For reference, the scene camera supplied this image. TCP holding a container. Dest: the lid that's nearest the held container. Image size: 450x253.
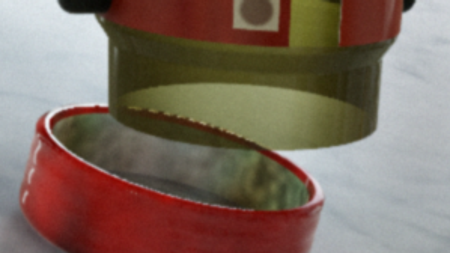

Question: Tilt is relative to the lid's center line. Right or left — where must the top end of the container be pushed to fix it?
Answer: It must be pushed to the right.

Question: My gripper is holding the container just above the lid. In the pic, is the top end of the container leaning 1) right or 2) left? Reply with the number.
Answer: 2

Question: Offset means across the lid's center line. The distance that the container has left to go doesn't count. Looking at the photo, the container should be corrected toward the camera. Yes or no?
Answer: Yes
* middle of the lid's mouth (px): (185, 155)
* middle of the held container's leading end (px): (245, 114)
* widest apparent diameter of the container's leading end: 269 px
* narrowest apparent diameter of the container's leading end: 64 px
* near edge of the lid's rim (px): (172, 196)
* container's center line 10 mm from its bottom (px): (247, 48)
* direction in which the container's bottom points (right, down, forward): [-0.10, 0.92, 0.38]
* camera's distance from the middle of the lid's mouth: 19.8 cm
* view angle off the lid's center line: 73°
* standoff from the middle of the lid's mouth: 8 mm
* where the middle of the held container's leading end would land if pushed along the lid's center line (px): (232, 162)
